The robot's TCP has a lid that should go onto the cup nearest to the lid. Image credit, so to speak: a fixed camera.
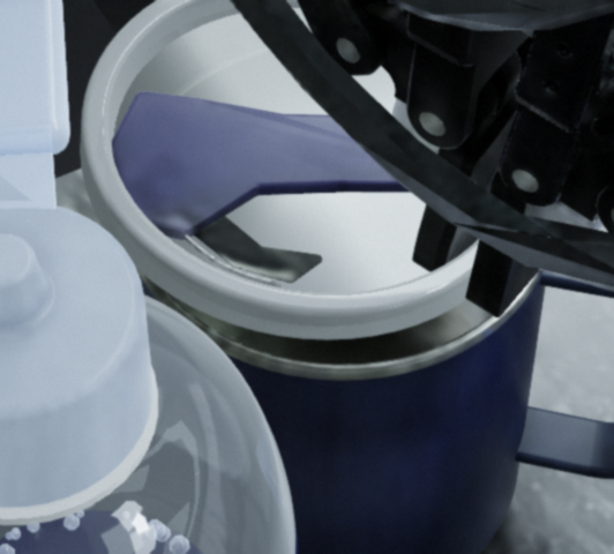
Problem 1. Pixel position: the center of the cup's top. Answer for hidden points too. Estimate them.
(339, 194)

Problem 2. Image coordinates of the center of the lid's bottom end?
(309, 155)

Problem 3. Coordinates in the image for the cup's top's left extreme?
(120, 187)

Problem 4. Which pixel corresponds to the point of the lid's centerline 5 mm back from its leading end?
(311, 139)

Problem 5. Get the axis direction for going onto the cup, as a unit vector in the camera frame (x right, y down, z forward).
[-0.01, 0.61, 0.79]

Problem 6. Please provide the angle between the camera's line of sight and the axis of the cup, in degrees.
40°

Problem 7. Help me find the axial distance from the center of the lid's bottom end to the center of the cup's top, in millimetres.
12 mm

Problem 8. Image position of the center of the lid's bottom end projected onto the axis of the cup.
(340, 154)

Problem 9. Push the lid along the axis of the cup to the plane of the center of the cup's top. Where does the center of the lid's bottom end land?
(307, 196)

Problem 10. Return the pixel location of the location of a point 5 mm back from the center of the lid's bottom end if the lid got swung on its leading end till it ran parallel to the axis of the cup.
(309, 139)

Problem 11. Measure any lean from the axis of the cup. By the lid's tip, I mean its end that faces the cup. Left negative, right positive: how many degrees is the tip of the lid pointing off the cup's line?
-5°

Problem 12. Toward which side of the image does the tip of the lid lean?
Left

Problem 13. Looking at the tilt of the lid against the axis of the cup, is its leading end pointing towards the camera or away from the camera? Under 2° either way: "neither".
neither

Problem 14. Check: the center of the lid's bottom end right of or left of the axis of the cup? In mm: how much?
Left, 6 mm

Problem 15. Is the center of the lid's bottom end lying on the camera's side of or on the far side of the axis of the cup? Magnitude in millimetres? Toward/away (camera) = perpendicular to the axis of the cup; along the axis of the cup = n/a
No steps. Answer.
Camera's side, 1 mm
